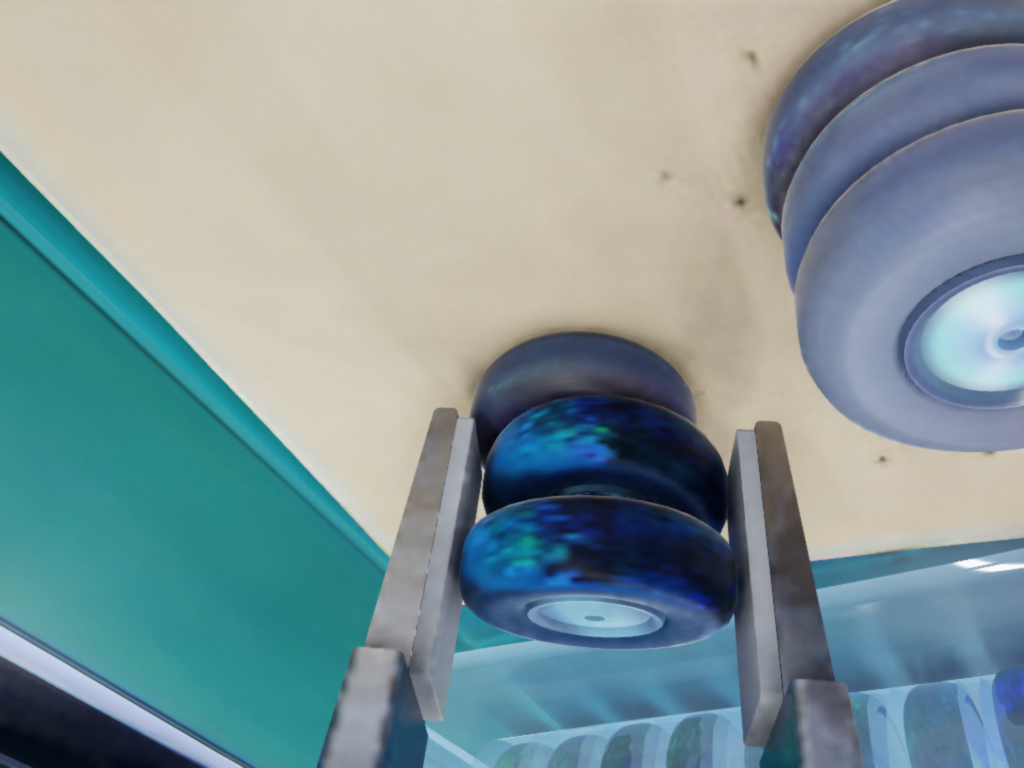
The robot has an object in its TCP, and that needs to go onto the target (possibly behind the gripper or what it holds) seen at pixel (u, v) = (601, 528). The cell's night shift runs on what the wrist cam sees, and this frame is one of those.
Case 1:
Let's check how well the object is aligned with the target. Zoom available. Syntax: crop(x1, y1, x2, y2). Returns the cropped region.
crop(410, 220, 920, 730)
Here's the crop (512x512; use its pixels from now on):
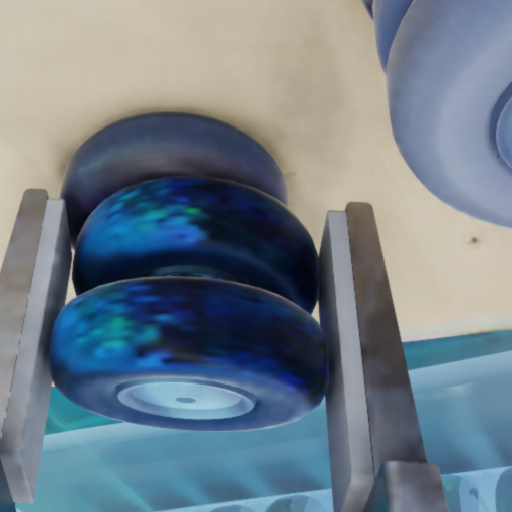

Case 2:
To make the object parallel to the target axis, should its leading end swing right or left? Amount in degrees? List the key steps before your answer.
Leading end at (189, 318)
10 mm back along its center line: (186, 378)
If it were straight, that would be at (185, 372)
The difference has a component of 1.2 px right
At about 6.38 px/mm, that's 1.2 / 6.38 = 0.2 mm
Its tail end leans asin(0.2 / 10) = 1° that way, so its leading end points left
Final answer: 1° right

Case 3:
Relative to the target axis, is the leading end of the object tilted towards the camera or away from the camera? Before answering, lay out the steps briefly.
If it were straight, the object would be seen about 57° from end-on
It's seen about 70° from end-on
Its tail end leans 70 - 57 = 13° away from the camera, so its leading end points towards the camera
Final answer: Towards

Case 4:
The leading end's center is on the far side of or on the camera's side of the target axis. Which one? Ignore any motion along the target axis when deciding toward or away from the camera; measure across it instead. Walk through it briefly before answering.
Leading end at (189, 318), target at (192, 309)
Gap along the axis ≈ 6.9 mm
Pushed straight on, it lands at (191, 283)
Its miss has a component of 25.3 px towards the camera
Scale that way ≈ 3.32 px/mm
Offset = 25.3 / 3.32 = 7.6 mm
Final answer: Camera's side

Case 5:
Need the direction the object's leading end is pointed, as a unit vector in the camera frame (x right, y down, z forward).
[0.09, -0.87, 0.48]

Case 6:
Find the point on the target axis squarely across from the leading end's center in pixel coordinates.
(190, 343)
